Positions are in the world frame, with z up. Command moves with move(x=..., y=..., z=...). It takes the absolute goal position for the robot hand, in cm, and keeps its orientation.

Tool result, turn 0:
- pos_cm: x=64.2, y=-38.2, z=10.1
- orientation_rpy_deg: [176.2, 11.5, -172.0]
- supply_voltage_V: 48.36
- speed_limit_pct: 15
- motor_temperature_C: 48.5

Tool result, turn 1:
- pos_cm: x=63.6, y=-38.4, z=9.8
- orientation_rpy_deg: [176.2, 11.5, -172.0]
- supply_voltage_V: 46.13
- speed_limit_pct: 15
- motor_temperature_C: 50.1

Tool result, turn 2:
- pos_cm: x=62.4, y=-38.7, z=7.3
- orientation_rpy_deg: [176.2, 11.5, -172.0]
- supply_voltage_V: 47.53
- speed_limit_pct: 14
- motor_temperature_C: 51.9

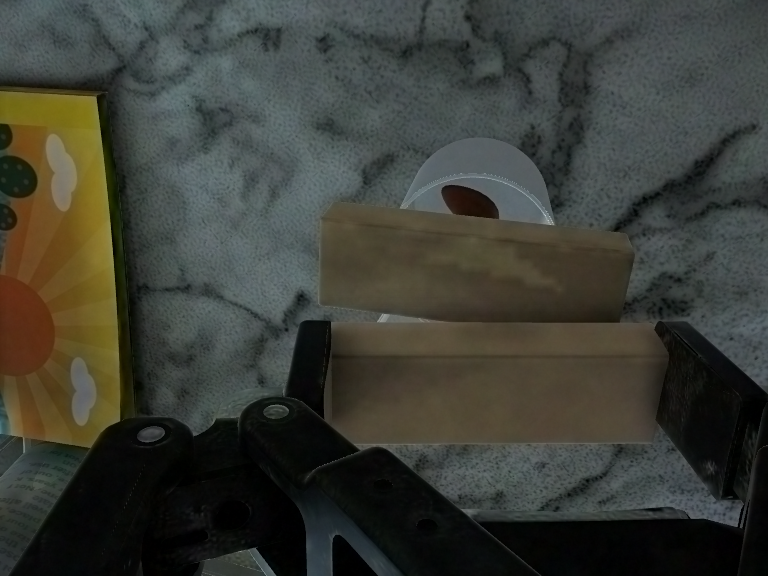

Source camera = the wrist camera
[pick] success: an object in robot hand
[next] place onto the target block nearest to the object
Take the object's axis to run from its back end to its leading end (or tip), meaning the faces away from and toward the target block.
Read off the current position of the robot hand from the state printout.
x=62.4, y=-38.7, z=7.3
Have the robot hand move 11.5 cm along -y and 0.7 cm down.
move(x=62.4, y=-50.2, z=6.6)
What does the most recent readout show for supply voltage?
47.53 V
